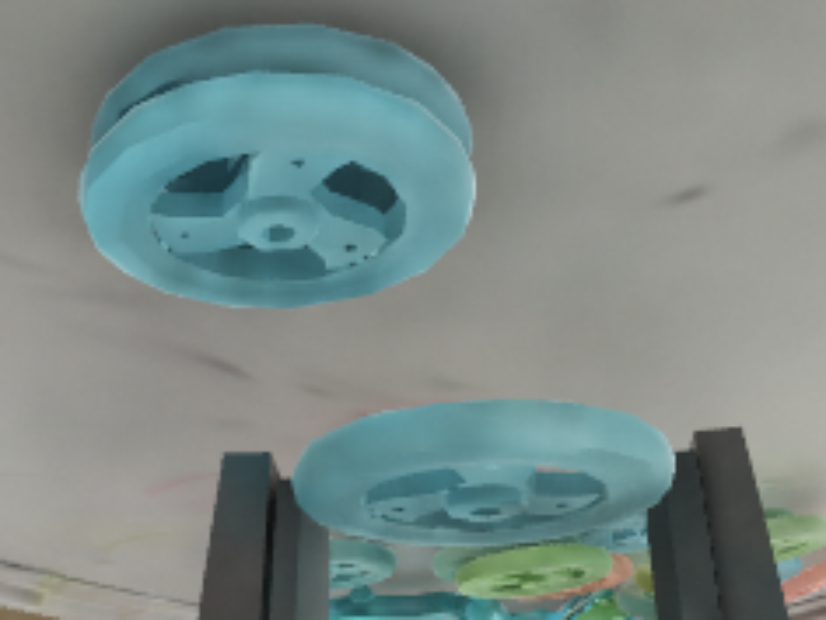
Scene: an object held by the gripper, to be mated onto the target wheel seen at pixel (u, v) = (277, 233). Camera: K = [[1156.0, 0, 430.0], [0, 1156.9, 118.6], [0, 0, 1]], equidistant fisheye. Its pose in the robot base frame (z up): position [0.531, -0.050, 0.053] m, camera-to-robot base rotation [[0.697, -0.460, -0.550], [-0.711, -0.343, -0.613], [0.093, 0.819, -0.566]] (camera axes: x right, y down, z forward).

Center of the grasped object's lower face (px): (482, 453)
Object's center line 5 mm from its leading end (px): (485, 512)
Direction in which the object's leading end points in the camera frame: [-0.03, -0.83, 0.56]
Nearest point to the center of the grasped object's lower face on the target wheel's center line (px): (284, 410)
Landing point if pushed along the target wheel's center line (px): (463, 296)
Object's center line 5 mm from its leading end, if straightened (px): (489, 512)

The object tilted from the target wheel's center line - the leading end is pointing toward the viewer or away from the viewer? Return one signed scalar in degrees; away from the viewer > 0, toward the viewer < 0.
0

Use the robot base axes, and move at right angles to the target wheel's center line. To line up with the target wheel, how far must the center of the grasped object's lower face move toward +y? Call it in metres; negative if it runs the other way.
0.0199

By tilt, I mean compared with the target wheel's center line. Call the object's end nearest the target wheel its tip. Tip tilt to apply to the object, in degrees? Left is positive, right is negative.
+4°

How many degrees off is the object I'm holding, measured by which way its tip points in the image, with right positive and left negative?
4°

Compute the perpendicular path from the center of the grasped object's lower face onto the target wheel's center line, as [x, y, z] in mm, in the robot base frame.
[-0.5, 19.9, 0.0]

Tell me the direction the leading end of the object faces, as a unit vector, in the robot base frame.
[0.05, -0.04, -1.00]

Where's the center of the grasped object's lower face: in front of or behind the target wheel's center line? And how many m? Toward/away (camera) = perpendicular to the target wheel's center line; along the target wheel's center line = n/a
0.0135 m behind

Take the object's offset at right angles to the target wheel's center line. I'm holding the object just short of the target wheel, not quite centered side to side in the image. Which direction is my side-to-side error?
Rightward.

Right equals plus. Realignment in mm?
-14.6 mm
